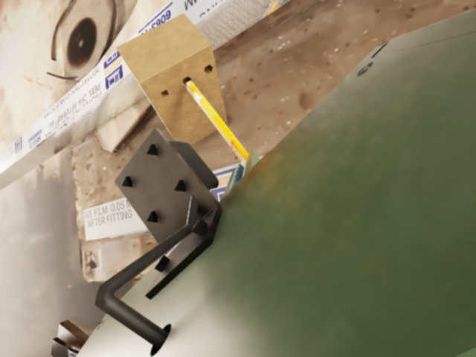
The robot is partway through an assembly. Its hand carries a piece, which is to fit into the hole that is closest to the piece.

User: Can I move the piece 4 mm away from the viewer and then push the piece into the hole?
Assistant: Yes. It's already straight, so go ahead.

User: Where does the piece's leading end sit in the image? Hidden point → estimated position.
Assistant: (189, 84)

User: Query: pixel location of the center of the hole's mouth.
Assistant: (186, 81)

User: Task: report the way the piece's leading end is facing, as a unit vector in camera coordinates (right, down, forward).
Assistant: [-0.55, -0.76, 0.35]

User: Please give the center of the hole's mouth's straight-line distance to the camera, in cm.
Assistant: 24.7 cm

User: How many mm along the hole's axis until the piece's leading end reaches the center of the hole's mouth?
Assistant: 9 mm

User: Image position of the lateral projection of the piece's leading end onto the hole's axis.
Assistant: (191, 87)

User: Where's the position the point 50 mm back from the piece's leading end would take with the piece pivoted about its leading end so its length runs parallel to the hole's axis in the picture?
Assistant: (217, 122)

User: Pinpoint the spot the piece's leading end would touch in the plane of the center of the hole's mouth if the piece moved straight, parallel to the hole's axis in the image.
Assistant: (184, 78)
